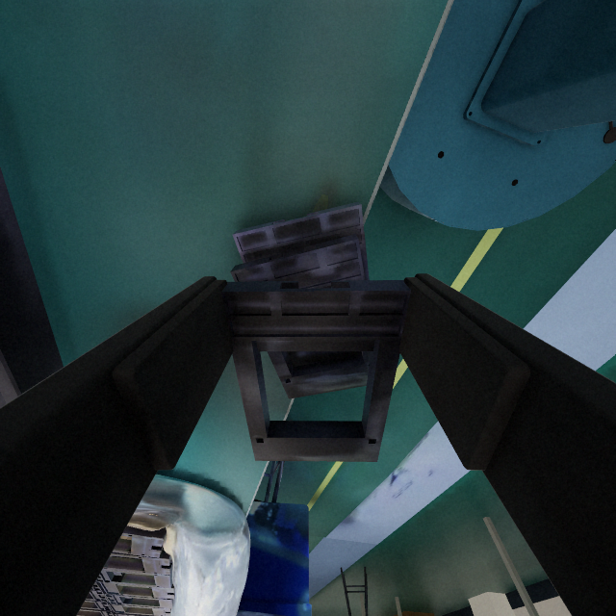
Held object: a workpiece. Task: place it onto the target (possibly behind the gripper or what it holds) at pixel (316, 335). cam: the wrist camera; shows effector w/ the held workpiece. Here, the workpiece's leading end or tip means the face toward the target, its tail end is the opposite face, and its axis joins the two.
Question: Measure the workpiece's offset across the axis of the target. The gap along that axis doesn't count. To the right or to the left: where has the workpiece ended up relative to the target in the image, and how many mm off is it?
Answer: To the left, 1 mm
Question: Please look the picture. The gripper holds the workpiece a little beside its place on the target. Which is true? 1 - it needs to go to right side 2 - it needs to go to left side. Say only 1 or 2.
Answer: 1
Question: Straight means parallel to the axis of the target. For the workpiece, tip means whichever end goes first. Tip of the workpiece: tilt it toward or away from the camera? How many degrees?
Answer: Toward, 2°
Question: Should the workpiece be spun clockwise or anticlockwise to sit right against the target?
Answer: anticlockwise
